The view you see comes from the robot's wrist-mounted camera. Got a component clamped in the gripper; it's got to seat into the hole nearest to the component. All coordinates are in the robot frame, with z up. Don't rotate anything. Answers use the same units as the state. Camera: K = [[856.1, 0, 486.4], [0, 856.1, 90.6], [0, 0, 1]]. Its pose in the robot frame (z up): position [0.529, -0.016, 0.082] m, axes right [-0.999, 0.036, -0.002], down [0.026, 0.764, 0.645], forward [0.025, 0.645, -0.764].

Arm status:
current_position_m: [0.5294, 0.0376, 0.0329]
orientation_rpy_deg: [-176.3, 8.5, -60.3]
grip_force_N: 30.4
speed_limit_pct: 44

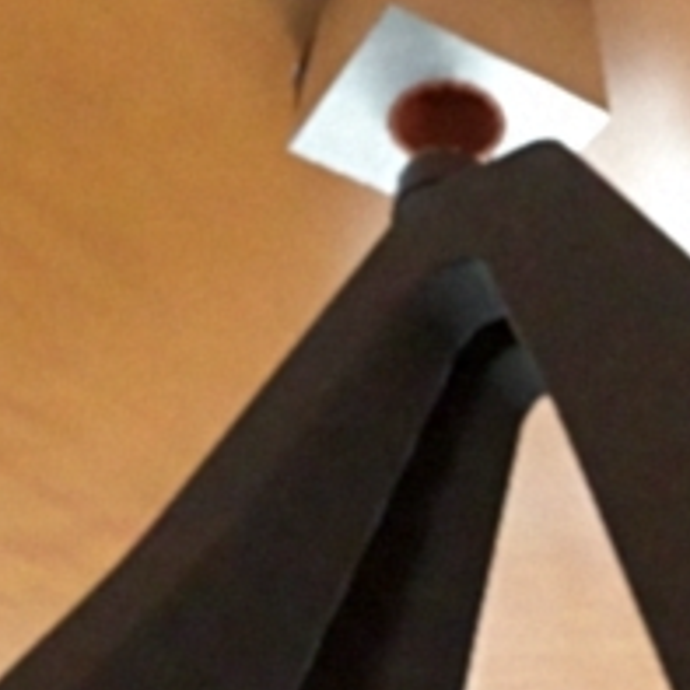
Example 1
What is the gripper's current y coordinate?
0.0376 m
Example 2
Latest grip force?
30.4 N
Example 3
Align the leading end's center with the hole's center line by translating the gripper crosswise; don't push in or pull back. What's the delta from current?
[-0.0004, -0.0040, 0.0000]
